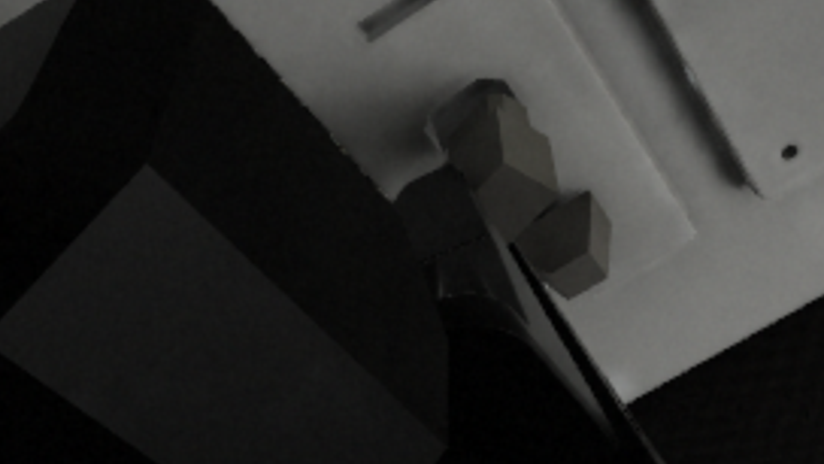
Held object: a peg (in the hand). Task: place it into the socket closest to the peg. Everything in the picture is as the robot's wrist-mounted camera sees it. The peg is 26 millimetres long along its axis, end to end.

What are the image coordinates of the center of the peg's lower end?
[483, 126]
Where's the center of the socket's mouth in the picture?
[467, 111]
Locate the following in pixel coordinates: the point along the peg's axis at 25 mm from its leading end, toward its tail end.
[493, 213]
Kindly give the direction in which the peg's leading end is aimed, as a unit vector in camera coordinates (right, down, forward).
[-0.04, -0.65, 0.76]
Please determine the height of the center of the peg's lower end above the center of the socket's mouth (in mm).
6.8 mm
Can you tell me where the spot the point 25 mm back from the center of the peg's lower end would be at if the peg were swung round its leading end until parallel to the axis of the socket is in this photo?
[514, 204]
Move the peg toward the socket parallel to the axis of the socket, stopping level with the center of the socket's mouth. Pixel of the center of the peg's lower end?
[476, 108]
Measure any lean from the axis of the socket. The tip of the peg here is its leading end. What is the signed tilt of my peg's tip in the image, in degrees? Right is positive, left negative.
9°
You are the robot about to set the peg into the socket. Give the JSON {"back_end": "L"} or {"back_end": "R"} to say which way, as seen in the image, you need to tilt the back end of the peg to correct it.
{"back_end": "R"}
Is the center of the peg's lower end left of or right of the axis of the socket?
Right
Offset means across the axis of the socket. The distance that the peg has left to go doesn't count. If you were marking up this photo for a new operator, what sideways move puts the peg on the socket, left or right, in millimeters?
Left, 1.8 mm
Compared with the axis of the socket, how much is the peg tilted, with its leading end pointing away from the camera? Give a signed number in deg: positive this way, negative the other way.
-1
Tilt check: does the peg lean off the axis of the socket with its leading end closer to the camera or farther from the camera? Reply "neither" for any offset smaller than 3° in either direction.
neither
